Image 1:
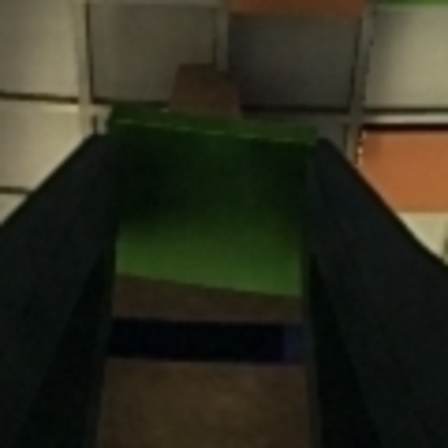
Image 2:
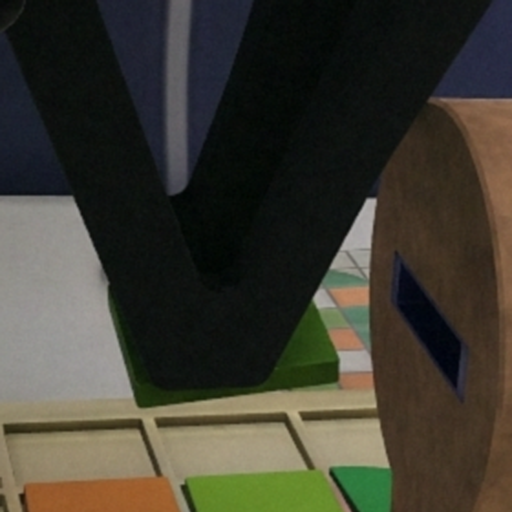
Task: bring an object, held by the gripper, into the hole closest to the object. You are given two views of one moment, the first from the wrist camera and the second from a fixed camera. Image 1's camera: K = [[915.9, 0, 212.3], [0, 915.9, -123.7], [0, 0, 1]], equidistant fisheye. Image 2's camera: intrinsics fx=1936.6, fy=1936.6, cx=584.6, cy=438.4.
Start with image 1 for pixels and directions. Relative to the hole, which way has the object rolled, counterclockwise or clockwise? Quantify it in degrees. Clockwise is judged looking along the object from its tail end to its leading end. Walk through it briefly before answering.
Across its leading end, its midline runs from [117, 264] to [303, 289]
Matched to the hole, that would run from [114, 272] to [303, 280]
So it's rolled about 7° clockwise
=> clockwise, 7 degrees
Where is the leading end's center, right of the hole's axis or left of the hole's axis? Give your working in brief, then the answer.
Leading end at [209, 277], hole at [188, 341]
Gap along the axis ≈ 14.5 mm
Pushed straight in, it lands at [207, 339]
Its miss has a component of 19.5 px right
Scale that way ≈ 6.78 px/mm
Offset = 19.5 / 6.78 = 2.9 mm
=> right
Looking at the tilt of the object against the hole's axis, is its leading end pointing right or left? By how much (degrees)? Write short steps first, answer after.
Leading end at [209, 277]
20 mm back along its center line: [213, 164]
If it were straight, that would be at [211, 173]
The difference has a component of 2.7 px right
At about 8.02 px/mm, that's 2.7 / 8.02 = 0.3 mm
Its tail end leans asin(0.3 / 20) = 1° that way, so its leading end points left
=> left, 1 degree
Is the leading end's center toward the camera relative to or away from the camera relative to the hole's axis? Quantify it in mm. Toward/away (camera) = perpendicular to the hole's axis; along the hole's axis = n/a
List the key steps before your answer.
Image 1: leading end at [209, 277], hole at [188, 341]
Image 2: leading end at [318, 320], hole at [427, 323]
Let g be the gap along the axis, d the offset away from image 1's camera, and s the offset to the right in image 1
s ≈ 2.9 mm
In image 1 it looks 8.9 mm out along the axis: 0.6 g + 0.8 d - 0.01 s = 8.9
In image 2 it looks 14.7 mm out along the axis: 0.96 g + 0.11 d + 0.27 s = 14.7
Solving: g = 14.5 mm, d = 0.3 mm
=> away, 0.3 mm
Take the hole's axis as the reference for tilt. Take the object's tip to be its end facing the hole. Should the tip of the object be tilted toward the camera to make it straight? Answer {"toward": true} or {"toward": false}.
{"toward": false}
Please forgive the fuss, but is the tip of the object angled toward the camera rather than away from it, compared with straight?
Yes
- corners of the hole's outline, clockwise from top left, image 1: [92, 318], [286, 326], [287, 361], [87, 352]
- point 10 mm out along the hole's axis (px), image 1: [188, 299]
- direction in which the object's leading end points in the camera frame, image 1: [-0.03, 0.95, 0.32]
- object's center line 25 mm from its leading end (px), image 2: [130, 341]
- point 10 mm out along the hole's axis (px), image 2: [356, 325]
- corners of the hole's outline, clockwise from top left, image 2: [400, 261], [461, 343], [456, 390], [396, 304]
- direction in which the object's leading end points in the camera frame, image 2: [0.94, -0.13, 0.31]
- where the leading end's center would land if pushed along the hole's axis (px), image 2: [421, 317]
